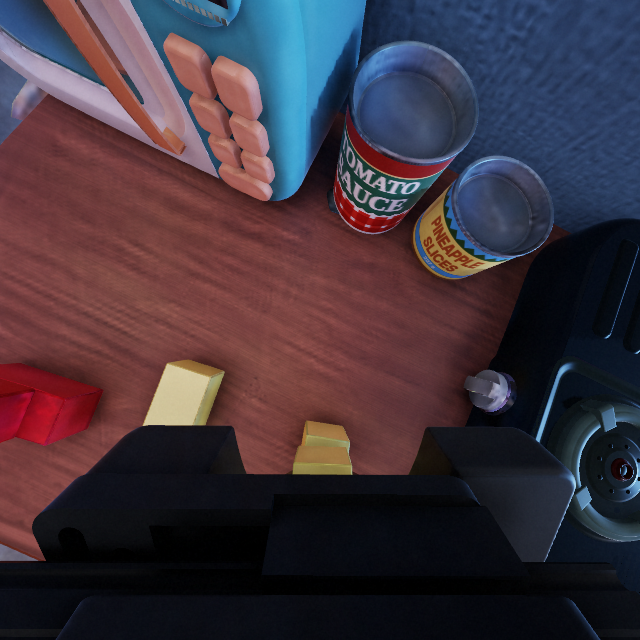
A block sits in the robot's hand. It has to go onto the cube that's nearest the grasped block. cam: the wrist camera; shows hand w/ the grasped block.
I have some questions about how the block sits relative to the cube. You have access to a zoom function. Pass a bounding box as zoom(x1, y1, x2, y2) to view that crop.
zoom(260, 430, 390, 560)
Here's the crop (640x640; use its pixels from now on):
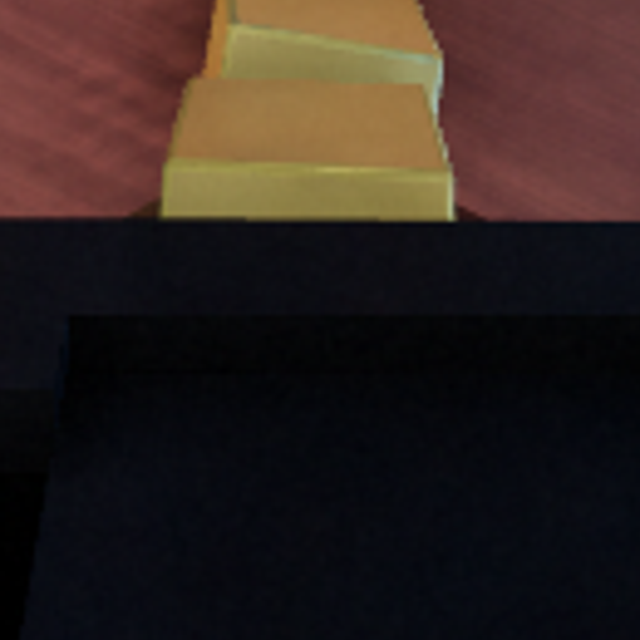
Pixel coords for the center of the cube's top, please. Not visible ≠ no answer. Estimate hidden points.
[318, 158]
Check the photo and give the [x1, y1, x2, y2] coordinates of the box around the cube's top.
[185, 22, 447, 294]
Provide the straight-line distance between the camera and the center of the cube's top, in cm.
18.0 cm
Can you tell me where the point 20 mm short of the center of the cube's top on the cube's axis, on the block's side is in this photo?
[335, 245]
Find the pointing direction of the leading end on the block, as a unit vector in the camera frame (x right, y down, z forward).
[0.00, 0.19, 0.98]
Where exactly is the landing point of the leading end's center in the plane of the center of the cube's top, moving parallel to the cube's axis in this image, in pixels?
[299, 181]
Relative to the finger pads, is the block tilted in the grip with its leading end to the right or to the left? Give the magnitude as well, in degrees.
Unclear from this view: somewhere between 5° left and 34° right. A closer look or another angle would help.
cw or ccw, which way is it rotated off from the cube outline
ccw
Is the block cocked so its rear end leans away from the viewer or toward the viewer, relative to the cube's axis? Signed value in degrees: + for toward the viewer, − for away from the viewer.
7
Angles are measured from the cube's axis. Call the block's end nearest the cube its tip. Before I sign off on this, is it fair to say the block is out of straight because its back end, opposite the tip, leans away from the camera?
No
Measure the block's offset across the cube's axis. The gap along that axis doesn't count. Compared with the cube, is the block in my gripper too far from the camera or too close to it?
It's too far from the camera.
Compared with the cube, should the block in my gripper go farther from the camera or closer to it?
It should go closer to the camera.
